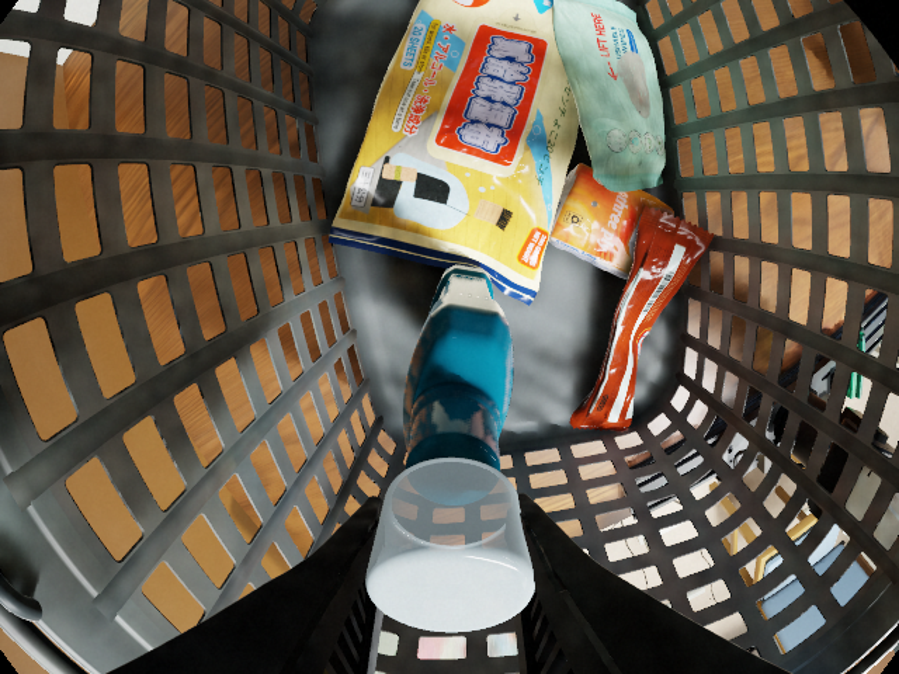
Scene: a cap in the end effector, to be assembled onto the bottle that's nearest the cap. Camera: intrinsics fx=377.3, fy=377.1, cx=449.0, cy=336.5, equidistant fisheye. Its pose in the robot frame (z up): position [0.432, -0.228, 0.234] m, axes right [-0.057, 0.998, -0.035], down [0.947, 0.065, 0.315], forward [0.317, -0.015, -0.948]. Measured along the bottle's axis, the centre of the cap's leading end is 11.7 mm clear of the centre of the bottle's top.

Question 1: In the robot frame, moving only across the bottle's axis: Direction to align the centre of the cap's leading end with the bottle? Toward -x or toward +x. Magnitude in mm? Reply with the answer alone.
-x, 1.5 mm

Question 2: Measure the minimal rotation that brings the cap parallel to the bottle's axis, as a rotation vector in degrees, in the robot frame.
[1, 0, 0]

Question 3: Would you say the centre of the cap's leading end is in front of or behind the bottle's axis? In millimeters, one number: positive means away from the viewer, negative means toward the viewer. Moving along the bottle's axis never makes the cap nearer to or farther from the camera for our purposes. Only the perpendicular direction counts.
1.5

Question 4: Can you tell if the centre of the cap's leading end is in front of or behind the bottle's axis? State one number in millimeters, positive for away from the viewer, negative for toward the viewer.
1.5

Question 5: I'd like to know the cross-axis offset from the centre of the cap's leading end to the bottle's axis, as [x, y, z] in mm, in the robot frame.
[-1.5, -0.1, 0.0]
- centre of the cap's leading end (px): (451, 508)
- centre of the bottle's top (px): (452, 474)
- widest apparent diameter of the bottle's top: 95 px
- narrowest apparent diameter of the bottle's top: 72 px
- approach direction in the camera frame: [0.04, -0.32, 0.95]
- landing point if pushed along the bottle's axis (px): (453, 478)
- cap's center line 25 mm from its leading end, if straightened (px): (447, 591)
